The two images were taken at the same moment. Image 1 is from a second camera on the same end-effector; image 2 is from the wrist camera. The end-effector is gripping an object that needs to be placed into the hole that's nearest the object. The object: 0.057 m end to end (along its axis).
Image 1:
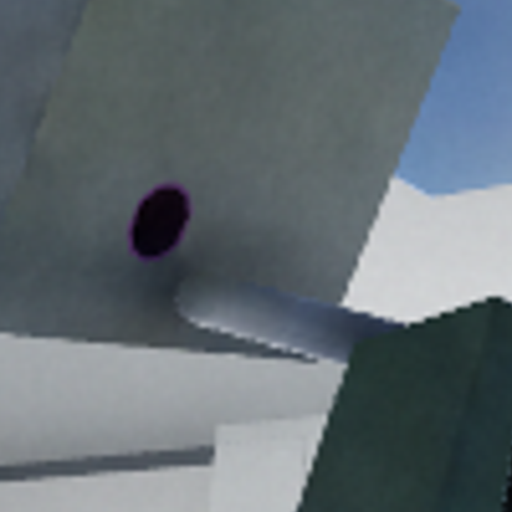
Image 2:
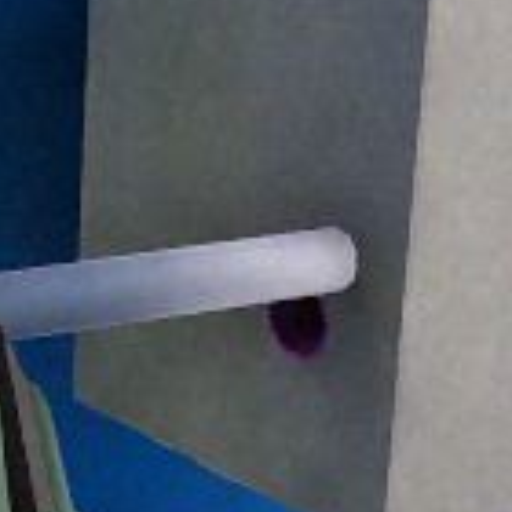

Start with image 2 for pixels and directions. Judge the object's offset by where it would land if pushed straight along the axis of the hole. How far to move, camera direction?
9.6 mm away from the camera.

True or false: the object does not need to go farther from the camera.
False

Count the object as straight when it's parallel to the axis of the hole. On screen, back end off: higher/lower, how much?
Higher, 2°

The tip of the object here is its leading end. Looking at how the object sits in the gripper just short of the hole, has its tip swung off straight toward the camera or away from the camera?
Its tip has swung 12° toward the camera.

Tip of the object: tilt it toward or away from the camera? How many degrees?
Away, 12°

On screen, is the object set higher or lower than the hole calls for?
higher

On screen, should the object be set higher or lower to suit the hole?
lower
